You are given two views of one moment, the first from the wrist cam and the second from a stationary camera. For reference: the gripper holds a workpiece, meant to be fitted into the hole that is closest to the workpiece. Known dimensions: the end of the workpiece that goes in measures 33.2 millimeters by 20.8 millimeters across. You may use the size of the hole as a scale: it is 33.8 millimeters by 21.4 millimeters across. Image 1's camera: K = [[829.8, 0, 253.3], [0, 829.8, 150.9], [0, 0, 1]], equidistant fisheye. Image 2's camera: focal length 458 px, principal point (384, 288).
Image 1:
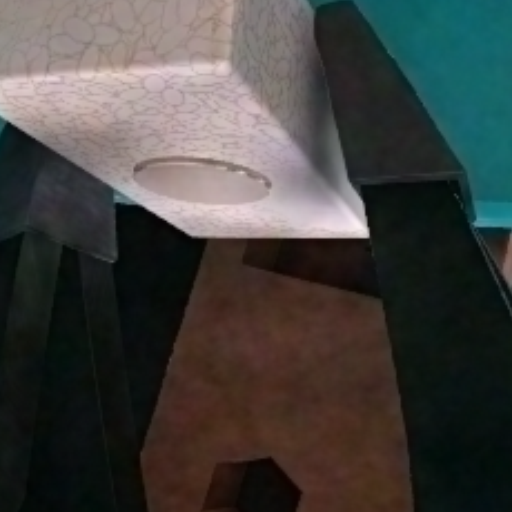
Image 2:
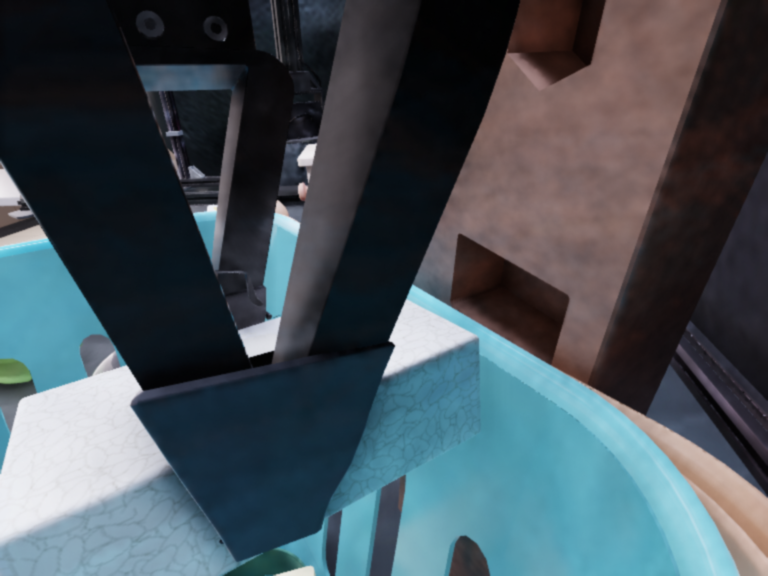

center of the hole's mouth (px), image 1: (331, 232)
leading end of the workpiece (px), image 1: (283, 181)
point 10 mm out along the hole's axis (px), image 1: (318, 219)
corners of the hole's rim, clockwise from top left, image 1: (270, 167), (425, 198), (397, 302), (240, 264)
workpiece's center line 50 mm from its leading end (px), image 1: (162, 60)
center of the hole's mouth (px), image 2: (500, 300)
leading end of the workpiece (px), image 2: (426, 351)
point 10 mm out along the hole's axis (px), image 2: (467, 313)
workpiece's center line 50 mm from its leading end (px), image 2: (171, 457)
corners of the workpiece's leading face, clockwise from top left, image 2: (380, 283), (481, 335), (483, 433), (388, 362)
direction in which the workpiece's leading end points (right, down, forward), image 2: [0.85, -0.27, 0.46]
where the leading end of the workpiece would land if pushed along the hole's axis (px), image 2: (509, 317)
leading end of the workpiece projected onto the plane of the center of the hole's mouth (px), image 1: (318, 216)
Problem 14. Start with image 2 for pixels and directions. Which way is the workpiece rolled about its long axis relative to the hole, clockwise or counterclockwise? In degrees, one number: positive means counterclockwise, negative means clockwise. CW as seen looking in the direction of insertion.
12
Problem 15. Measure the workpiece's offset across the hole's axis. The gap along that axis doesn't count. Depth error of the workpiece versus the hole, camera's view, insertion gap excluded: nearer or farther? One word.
nearer
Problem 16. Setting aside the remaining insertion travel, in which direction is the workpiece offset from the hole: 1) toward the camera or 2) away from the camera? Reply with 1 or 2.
1
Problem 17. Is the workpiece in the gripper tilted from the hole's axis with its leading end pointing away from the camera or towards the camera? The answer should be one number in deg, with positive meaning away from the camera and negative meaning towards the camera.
0
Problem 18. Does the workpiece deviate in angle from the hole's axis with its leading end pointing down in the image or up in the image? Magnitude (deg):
0 deg
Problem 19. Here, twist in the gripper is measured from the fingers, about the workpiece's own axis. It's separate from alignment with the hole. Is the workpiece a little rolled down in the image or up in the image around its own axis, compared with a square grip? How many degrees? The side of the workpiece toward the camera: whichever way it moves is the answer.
down, 9 deg
